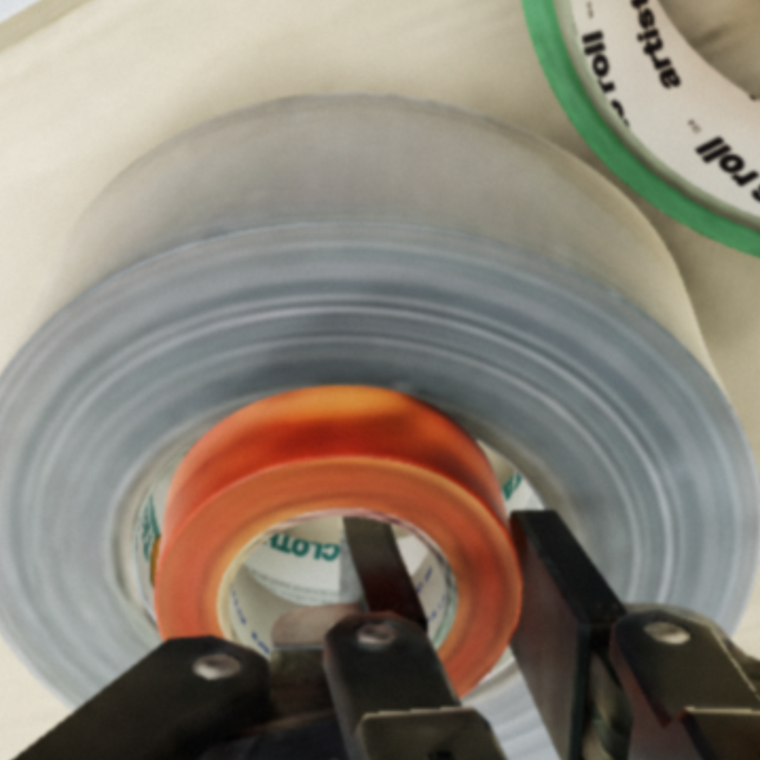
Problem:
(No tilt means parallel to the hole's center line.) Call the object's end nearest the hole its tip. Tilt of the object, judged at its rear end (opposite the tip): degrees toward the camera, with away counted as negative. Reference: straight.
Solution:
6°
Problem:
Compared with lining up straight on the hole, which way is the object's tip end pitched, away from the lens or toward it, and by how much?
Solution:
Away from the lens, 6°
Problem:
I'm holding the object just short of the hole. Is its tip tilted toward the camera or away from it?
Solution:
Away from the camera.
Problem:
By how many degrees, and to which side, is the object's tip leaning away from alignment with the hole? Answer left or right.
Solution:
6 degrees, left
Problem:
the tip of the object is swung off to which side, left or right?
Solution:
left
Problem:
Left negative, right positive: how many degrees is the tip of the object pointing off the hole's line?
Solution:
-6°
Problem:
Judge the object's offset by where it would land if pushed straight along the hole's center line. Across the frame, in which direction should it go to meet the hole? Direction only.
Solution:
right
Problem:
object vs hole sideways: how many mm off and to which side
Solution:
2 mm, left
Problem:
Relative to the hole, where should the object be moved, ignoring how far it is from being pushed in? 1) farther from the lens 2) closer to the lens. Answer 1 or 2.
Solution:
1
